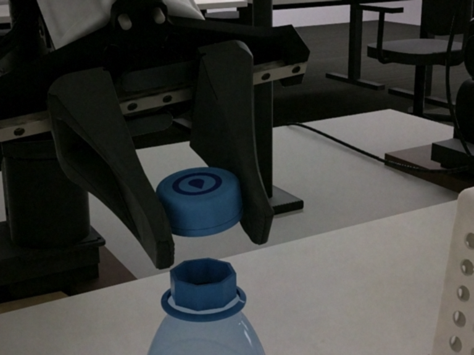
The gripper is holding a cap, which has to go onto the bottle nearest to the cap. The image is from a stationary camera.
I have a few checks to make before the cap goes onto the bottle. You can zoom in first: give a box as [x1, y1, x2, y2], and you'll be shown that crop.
[120, 110, 310, 300]
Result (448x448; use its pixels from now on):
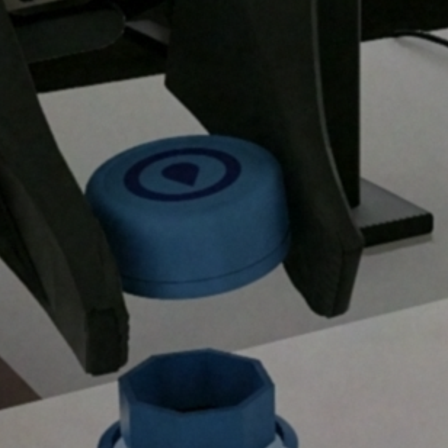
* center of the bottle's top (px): [196, 381]
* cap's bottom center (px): [191, 249]
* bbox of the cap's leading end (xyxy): [92, 202, 290, 300]
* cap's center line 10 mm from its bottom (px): [184, 193]
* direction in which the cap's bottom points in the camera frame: [0.09, 0.90, 0.44]
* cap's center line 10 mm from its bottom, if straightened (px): [189, 189]
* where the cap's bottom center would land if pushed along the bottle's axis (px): [196, 380]

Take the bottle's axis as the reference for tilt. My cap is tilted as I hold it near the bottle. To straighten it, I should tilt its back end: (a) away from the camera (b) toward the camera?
a

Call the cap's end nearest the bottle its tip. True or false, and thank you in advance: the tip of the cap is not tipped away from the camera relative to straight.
False

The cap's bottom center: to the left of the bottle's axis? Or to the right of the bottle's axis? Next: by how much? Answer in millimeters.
0 mm

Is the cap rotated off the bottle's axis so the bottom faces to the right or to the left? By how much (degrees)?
right, 4 degrees

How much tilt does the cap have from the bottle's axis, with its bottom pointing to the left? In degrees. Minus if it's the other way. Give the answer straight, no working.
-4

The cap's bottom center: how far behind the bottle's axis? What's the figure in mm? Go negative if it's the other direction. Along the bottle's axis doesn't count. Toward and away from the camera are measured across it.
0

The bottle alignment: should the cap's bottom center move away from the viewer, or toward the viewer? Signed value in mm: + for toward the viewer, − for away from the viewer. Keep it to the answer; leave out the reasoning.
0
